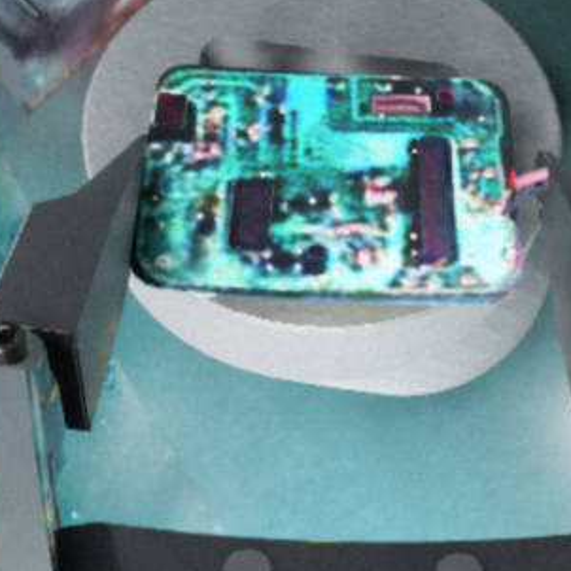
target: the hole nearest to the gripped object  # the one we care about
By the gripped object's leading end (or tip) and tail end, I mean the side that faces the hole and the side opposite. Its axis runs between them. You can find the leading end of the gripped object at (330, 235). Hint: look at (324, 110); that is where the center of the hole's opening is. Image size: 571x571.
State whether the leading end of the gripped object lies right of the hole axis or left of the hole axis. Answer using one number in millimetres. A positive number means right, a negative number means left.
3.6
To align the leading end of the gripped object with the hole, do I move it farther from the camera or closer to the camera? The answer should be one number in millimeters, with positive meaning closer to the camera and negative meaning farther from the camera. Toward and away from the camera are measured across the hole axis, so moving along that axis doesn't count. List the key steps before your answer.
Leading end at (330, 235), hole at (324, 110)
Gap along the axis ≈ 7.2 mm
Pushed straight in, it lands at (328, 253)
Its miss has a component of 142.1 px closer to the camera
Scale that way ≈ 4.08 px/mm
Offset = 142.1 / 4.08 = 34.8 mm
Answer: -34.8
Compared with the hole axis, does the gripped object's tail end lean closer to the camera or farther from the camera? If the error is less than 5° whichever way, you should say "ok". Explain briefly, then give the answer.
Leading end at (330, 235)
20 mm back along its center line: (335, 190)
If it were straight, that would be at (336, 178)
The difference has a component of 11.9 px closer to the camera
At about 4.93 px/mm, that's 11.9 / 4.93 = 2.4 mm
Its tail end leans asin(2.4 / 20) = 7° that way, so its leading end points farther from the camera
Answer: closer
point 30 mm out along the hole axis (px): (331, 16)
